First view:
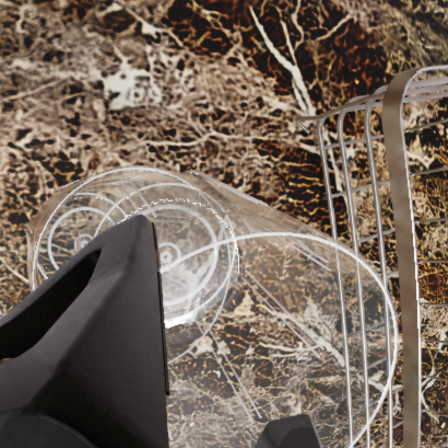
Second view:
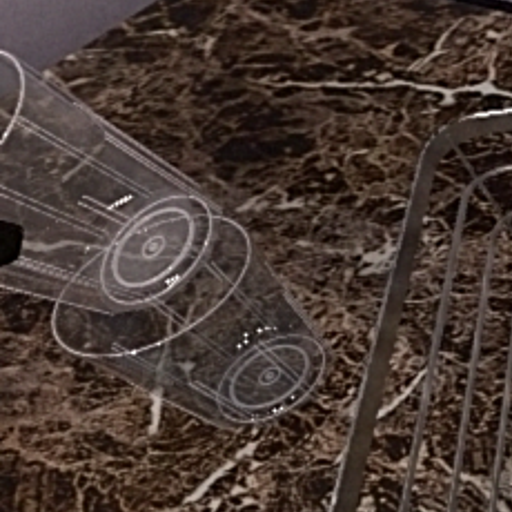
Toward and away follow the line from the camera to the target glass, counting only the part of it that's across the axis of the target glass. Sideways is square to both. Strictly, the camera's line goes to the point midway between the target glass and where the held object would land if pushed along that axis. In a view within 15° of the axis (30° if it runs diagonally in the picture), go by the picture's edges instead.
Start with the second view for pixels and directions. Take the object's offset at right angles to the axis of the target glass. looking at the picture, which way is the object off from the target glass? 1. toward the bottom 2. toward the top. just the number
2
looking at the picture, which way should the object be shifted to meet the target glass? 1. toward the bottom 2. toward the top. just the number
1
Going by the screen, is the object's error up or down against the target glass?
The error is up on the screen.
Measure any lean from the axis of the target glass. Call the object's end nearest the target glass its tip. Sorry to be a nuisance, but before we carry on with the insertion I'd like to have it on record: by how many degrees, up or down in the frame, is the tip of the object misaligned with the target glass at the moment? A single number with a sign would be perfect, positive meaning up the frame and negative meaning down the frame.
+15°
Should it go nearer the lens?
No
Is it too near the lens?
Yes
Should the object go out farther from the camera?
Yes
